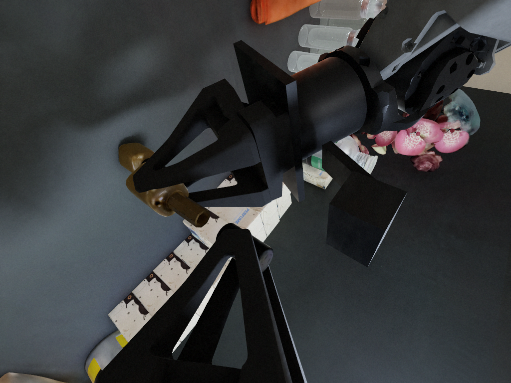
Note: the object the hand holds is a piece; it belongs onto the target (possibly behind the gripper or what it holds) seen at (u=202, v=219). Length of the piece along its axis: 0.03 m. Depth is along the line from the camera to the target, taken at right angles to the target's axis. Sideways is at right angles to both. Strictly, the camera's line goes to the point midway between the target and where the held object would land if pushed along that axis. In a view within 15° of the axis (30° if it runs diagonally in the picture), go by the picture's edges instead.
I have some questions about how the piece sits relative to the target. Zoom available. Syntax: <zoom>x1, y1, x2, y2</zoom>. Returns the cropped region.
<zoom>130, 170, 260, 300</zoom>
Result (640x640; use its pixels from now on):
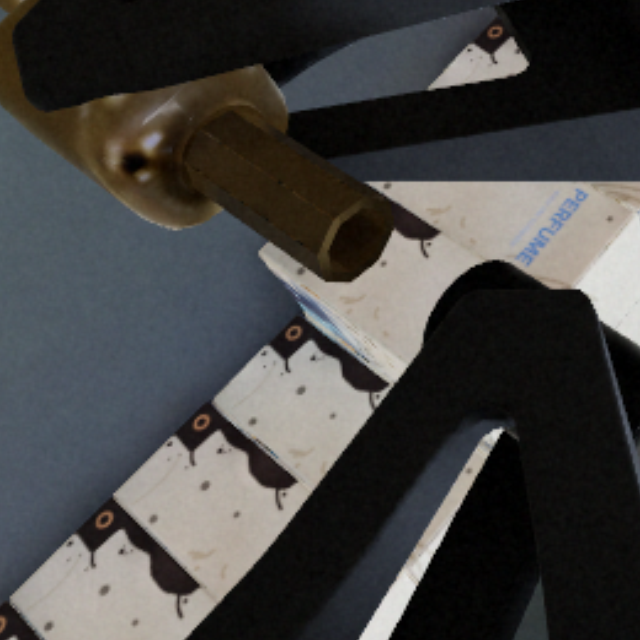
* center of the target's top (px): x=357, y=240
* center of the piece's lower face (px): x=469, y=317
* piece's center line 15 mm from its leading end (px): x=561, y=381
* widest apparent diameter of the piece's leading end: 137 px
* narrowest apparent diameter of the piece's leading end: 75 px
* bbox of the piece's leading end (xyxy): [417, 256, 517, 377]
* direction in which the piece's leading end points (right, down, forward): [-0.75, -0.38, 0.54]
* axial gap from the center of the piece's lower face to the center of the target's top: 15 mm
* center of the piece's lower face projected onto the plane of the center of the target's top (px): x=384, y=259

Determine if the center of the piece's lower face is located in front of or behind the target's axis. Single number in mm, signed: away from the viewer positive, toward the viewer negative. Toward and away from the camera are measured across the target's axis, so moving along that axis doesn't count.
7

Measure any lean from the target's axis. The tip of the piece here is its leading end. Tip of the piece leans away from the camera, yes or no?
Yes

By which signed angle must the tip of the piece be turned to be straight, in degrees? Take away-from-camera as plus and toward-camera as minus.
-3°
